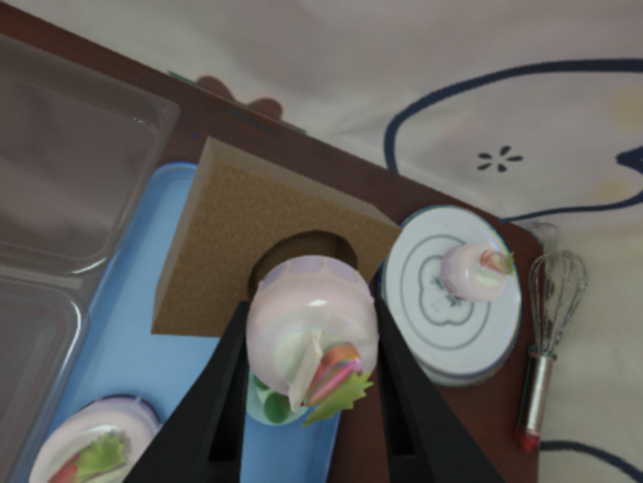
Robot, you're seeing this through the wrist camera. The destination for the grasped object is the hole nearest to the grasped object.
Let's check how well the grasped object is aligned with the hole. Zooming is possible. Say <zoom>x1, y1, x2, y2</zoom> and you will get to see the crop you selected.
<zoom>170, 180, 400, 410</zoom>
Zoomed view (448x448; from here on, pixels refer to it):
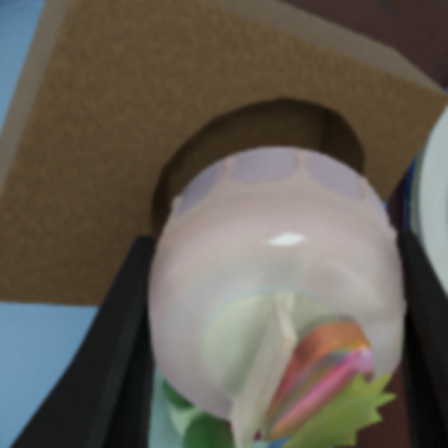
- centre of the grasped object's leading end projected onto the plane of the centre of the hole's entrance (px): [262, 216]
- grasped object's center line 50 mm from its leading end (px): [277, 392]

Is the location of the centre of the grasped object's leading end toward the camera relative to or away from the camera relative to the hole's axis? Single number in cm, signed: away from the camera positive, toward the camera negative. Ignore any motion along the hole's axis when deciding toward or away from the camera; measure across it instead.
0.71

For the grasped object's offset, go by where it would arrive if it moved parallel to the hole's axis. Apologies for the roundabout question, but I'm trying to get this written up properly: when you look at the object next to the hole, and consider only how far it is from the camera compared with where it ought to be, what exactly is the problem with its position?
It's too far from the camera

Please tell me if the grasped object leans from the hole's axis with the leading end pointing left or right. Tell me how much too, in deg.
right, 16 degrees

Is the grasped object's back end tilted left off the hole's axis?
yes
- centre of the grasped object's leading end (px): [278, 248]

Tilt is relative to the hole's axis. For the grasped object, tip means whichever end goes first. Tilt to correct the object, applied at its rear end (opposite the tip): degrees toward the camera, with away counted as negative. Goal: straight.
-16°

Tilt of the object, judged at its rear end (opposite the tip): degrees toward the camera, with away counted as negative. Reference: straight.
16°
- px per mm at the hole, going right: 3.3

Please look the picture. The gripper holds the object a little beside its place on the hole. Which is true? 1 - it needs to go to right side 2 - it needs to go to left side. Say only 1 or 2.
1

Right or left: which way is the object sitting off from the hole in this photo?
left
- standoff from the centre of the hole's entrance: 1.44 cm
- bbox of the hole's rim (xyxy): [150, 99, 364, 280]
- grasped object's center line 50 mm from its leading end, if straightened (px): [356, 402]
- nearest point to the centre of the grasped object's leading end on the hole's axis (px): [280, 228]
